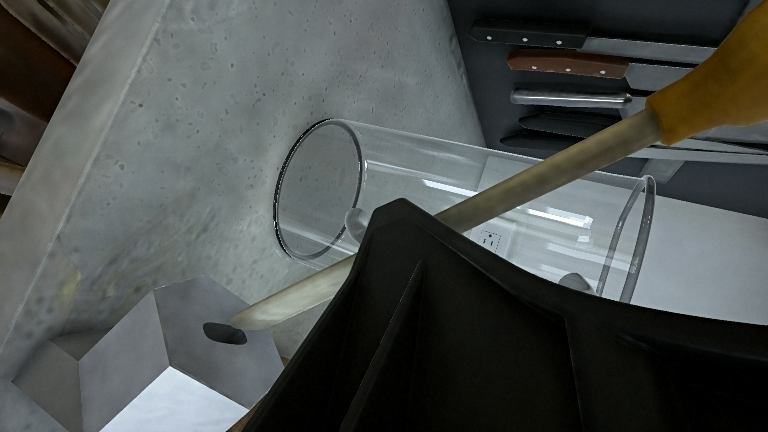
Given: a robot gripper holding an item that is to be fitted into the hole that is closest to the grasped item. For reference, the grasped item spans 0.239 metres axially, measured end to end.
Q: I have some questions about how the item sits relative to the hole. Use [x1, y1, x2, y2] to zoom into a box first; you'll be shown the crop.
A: [150, 190, 390, 430]
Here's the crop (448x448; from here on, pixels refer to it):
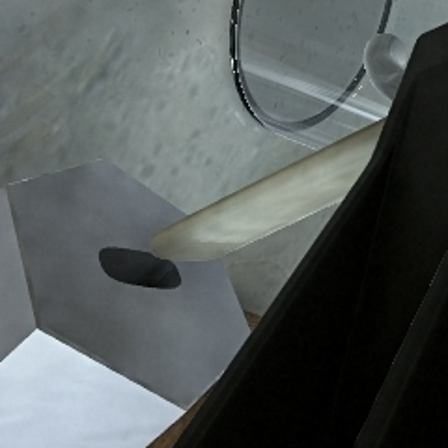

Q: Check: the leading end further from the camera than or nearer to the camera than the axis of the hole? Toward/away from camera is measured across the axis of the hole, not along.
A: further

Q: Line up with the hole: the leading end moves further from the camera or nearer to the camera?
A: nearer

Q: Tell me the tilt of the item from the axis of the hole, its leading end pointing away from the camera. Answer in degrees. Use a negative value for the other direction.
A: 21

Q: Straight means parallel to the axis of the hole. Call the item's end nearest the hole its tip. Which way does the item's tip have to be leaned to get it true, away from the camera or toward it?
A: Toward

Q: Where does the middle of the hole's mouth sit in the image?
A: [141, 268]

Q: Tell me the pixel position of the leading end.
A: [178, 249]

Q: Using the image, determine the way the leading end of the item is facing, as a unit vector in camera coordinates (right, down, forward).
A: [-0.78, 0.43, 0.46]

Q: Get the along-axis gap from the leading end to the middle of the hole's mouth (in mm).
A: 7.5

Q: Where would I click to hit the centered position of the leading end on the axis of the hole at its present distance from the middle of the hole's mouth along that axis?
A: [166, 245]

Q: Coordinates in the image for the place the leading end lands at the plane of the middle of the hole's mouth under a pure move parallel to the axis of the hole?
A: [154, 272]
